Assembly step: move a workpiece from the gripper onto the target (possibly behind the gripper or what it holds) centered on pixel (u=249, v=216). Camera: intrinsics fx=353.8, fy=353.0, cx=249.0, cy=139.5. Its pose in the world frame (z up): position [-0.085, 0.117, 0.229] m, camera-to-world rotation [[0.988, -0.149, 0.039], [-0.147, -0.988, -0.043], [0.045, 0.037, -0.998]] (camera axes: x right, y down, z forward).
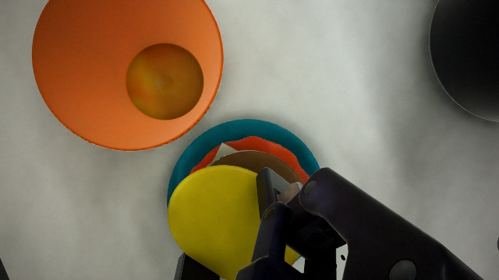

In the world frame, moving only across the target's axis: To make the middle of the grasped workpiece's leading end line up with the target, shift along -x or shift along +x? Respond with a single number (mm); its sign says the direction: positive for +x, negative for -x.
7.6

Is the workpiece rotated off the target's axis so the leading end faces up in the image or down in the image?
up

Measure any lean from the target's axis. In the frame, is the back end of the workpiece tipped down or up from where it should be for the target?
down

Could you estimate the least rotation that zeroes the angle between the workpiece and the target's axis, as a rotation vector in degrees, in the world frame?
[-16, 2, 0]

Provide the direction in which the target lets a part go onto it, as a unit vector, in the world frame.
[0.00, 0.00, -1.00]

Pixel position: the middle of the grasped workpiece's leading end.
[235, 225]

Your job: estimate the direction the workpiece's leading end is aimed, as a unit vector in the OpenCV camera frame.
[-0.05, -0.31, 0.95]

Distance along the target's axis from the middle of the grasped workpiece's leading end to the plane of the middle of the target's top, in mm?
Hard to tell when looking along the axis: probably 7 to 27 mm. A side view would settle it.

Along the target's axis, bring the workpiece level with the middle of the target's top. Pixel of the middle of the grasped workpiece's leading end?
[235, 216]

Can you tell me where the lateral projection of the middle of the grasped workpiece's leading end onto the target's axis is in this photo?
[251, 225]

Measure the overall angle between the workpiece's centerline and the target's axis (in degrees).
16°
